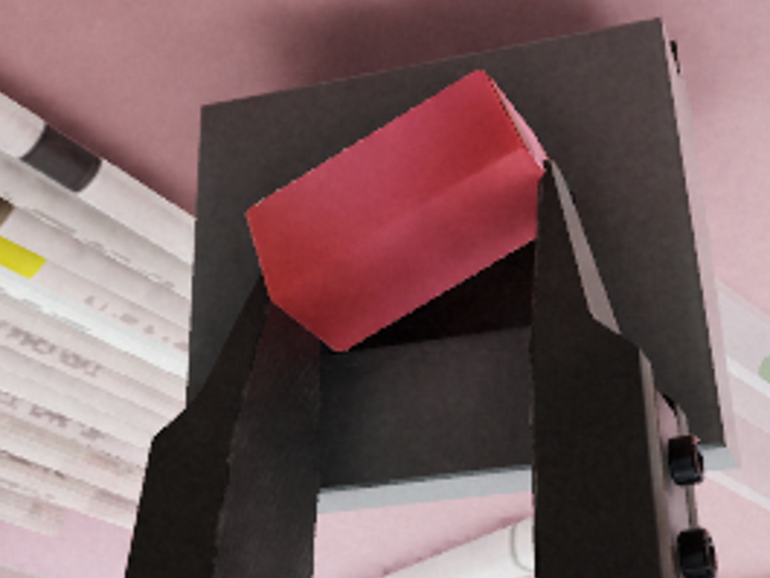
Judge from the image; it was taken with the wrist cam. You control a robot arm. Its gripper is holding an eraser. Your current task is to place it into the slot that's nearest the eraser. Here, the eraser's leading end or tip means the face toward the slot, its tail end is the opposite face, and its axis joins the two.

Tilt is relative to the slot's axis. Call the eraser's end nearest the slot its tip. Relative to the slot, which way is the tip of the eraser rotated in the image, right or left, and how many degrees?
Right, 7.1 degrees
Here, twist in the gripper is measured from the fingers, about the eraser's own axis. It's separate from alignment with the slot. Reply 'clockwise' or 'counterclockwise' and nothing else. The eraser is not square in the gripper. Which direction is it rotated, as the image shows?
counterclockwise
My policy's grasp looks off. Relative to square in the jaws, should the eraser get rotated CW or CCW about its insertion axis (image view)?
CW
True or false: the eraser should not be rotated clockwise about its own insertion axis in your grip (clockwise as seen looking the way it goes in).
False
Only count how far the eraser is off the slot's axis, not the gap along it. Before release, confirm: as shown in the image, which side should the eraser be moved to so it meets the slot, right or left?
Left
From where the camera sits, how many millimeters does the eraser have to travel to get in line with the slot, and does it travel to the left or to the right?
2.9 mm, to the left
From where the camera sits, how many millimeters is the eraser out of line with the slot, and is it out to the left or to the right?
2.9 mm, to the right
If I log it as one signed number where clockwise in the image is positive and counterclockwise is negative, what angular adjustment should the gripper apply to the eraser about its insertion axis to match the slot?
21.5°
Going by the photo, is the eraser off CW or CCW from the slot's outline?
It's off 21.5° CCW.
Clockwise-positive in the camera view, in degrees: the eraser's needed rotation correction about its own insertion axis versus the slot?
21.5°
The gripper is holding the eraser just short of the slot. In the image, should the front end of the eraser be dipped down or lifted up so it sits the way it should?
up
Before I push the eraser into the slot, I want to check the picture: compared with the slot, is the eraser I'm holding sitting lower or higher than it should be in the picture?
higher
